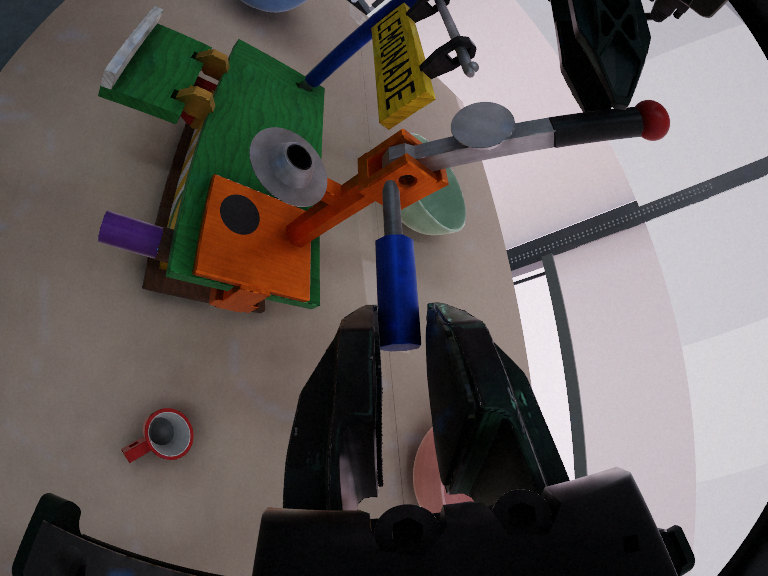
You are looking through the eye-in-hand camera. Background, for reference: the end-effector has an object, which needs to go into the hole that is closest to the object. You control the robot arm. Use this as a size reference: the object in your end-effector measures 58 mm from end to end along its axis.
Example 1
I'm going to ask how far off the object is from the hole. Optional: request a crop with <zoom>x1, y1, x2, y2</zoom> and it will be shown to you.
<zoom>320, 140, 460, 280</zoom>
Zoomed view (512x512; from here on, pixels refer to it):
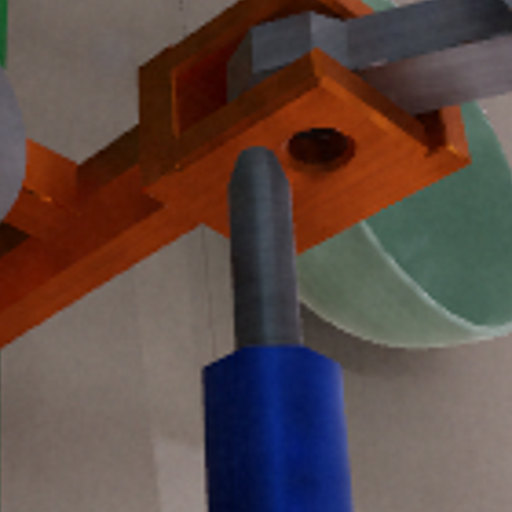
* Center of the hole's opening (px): [318, 150]
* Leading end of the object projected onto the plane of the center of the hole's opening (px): [251, 101]
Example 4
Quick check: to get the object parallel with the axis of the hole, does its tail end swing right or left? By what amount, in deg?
Right, 1°
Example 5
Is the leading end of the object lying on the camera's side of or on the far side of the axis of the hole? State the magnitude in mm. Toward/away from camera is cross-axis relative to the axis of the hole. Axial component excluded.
Camera's side, 9.3 mm
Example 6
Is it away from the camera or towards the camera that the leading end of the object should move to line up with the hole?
Away
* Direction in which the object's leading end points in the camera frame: [-0.04, -0.94, 0.34]
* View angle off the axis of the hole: 53°
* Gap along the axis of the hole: 6.9 mm
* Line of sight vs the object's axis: 53°
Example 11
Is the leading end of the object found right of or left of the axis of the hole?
Left
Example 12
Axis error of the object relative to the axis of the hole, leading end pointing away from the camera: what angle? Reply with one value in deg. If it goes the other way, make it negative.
0
